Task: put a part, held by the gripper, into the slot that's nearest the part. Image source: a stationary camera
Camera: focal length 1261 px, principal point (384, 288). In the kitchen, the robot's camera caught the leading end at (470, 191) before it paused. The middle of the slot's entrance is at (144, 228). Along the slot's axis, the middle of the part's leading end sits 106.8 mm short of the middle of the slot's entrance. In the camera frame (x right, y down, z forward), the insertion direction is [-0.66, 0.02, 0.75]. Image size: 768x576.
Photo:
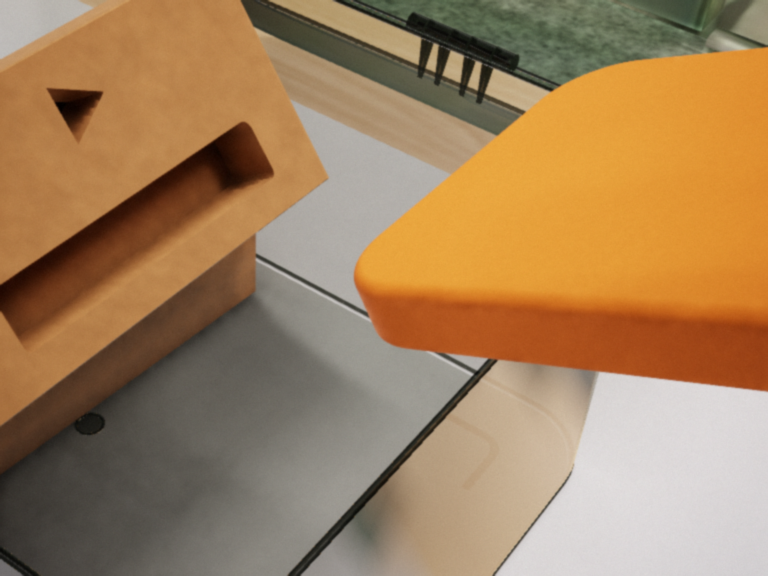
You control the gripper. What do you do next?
Tilt the part's tail end 4° up in the image, pivoting on its leading end. Then guide it straight in.
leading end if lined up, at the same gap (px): (468, 191)
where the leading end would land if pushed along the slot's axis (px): (146, 228)
